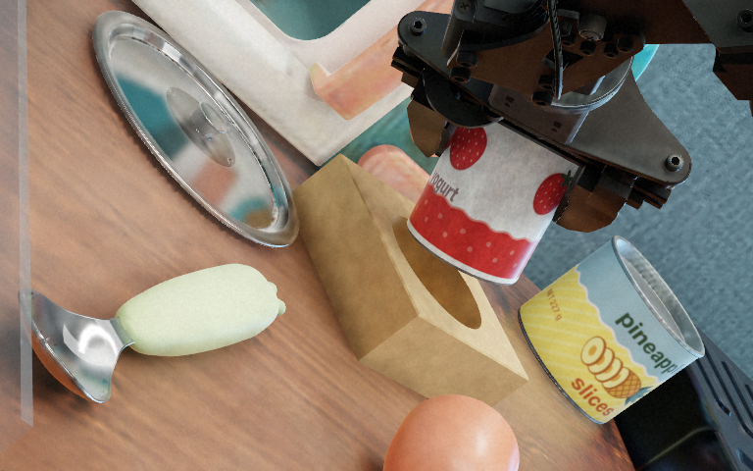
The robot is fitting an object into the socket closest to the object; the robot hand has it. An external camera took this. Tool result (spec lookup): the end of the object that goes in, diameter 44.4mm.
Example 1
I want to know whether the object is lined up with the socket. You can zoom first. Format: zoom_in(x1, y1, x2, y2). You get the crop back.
zoom_in(330, 80, 640, 390)
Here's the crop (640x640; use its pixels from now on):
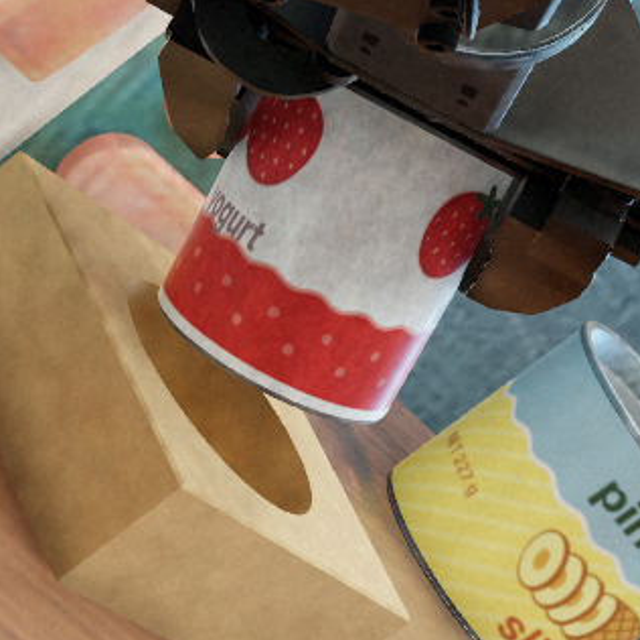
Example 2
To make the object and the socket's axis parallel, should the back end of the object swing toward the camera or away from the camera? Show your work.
If it were straight, the object would be seen about 76° from end-on
It's seen about 74° from end-on
Its back end leans 76 - 74 = 2° toward the camera, so its leading end points away from the camera
So: Away
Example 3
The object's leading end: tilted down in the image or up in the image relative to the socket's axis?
Down
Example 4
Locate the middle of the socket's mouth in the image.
(220, 396)
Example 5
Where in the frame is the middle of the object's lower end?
(269, 356)
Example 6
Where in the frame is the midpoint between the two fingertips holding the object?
(373, 164)
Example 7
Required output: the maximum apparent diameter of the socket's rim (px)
289 px
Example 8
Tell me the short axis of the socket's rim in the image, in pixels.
76 px
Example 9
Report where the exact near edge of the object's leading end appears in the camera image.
(240, 381)
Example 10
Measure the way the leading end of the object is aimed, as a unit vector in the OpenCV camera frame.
[-0.45, 0.85, 0.29]
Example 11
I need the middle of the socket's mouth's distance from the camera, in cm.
59.5 cm
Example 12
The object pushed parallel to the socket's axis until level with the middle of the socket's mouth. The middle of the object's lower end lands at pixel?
(218, 395)
